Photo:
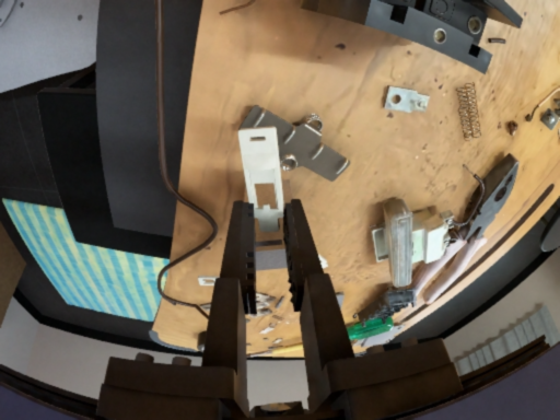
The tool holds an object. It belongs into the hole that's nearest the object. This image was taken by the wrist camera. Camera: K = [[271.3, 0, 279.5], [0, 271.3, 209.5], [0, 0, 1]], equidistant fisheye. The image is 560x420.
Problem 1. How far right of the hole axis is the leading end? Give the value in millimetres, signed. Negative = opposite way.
1.5

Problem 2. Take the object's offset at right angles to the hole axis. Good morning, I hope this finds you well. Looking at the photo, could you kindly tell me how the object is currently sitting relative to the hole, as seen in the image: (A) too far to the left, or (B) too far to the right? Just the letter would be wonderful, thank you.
B

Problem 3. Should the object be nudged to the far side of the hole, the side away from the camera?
Yes

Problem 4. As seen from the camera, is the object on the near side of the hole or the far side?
near

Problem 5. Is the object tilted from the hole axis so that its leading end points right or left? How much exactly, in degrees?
0.3° right

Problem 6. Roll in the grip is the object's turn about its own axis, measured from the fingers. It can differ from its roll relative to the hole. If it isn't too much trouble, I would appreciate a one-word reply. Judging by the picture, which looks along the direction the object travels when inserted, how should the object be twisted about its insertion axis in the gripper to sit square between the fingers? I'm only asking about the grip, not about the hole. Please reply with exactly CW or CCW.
CCW

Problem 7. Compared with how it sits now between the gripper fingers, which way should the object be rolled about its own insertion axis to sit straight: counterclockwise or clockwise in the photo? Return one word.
counterclockwise

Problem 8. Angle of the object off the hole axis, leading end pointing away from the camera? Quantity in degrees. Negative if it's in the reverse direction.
-14.6

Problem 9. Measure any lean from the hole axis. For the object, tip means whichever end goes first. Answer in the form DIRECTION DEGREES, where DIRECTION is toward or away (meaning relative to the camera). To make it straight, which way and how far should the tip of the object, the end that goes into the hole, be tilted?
away 14.6

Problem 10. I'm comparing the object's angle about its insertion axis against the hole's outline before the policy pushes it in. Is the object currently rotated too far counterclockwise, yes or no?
No.

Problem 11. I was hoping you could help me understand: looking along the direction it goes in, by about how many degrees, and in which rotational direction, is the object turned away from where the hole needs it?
12.1° clockwise

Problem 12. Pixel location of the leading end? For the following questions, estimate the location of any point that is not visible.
(269, 230)

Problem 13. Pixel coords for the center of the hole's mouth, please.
(268, 243)

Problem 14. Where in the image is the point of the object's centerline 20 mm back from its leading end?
(263, 182)

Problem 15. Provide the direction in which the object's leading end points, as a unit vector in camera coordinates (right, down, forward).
[0.09, 0.86, 0.50]

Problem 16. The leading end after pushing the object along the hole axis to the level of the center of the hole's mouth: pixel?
(273, 259)
